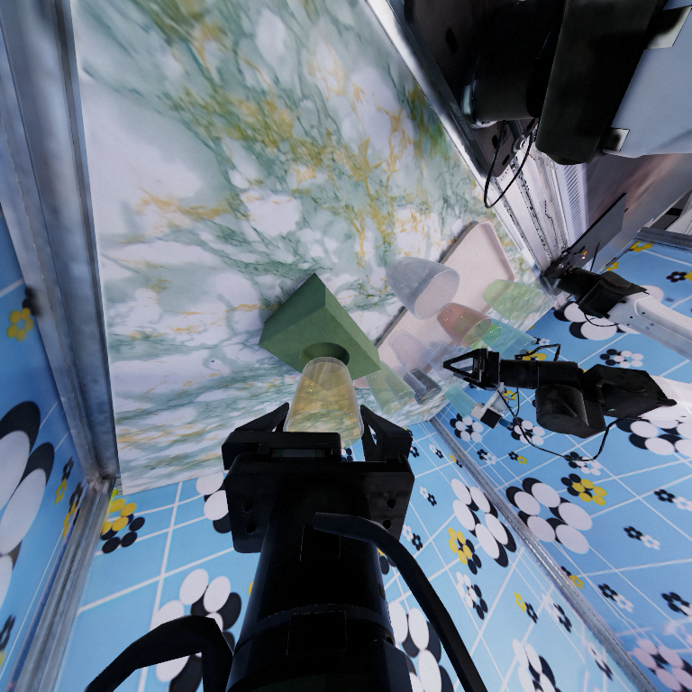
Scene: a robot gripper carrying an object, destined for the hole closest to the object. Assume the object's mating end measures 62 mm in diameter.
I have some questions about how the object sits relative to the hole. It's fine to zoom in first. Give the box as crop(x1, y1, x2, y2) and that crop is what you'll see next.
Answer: crop(220, 320, 400, 500)
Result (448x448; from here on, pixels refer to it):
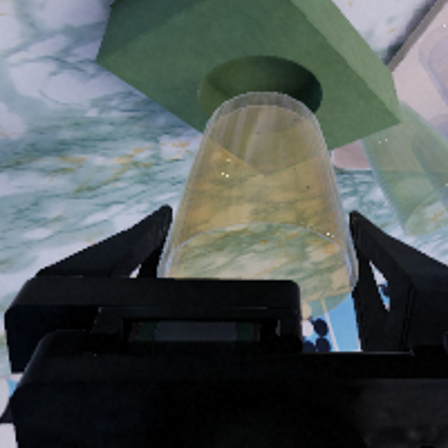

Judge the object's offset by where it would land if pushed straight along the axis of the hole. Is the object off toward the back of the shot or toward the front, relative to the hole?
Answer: Toward the front

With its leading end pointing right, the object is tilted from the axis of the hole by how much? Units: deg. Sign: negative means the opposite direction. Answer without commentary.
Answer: +1

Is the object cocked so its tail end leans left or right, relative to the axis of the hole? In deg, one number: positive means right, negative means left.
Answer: -1

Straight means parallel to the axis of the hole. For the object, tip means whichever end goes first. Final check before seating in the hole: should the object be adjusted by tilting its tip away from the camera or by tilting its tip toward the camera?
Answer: It should be adjusted by tilting its tip 11° toward the camera.

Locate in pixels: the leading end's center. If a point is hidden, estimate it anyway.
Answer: [263, 131]

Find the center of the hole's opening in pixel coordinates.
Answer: [260, 98]

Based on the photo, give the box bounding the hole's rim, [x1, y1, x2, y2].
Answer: [197, 55, 322, 133]

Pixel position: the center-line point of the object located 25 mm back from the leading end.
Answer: [262, 170]

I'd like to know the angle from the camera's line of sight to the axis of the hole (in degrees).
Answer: 51

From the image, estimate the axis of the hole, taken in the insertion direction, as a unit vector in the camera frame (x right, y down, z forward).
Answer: [-0.06, -0.74, 0.67]

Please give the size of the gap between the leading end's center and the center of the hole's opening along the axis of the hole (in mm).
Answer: 24

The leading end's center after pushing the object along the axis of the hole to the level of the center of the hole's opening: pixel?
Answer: [263, 94]

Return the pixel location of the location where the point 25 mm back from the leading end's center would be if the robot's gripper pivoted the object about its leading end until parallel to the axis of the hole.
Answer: [263, 176]
